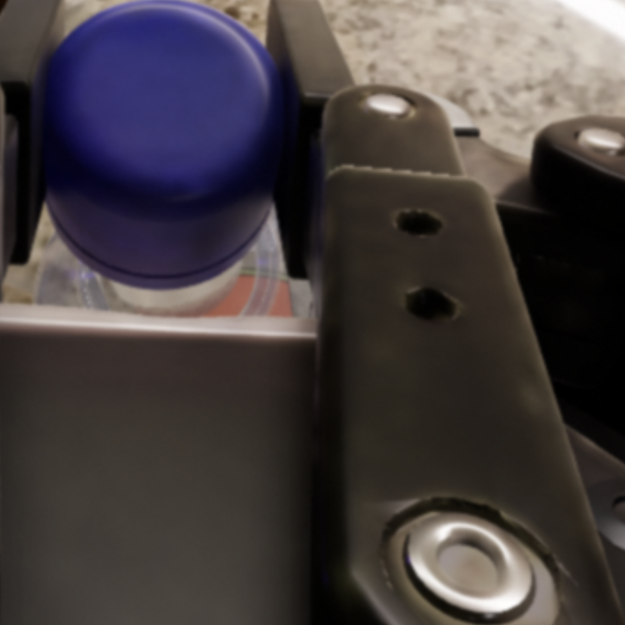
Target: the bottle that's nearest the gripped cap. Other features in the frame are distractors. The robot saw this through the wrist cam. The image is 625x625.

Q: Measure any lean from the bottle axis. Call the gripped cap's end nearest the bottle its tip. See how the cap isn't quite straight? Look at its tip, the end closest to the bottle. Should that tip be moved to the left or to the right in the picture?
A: Right
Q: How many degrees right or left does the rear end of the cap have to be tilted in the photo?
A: 9.1° left.
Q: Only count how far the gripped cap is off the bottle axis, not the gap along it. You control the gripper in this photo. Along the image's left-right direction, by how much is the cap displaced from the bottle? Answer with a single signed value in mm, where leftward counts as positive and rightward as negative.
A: -1 mm
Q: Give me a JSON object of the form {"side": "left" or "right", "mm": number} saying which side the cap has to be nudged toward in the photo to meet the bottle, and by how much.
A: {"side": "left", "mm": 1}
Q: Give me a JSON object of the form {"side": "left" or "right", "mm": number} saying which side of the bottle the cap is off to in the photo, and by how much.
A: {"side": "right", "mm": 1}
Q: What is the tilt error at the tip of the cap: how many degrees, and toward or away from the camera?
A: 3.3° away from the camera
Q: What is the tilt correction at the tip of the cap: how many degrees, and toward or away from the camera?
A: 3.3° toward the camera
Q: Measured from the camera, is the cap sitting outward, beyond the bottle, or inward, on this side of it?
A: Inward
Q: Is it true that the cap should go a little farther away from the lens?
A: Yes
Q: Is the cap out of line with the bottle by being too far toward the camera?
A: Yes
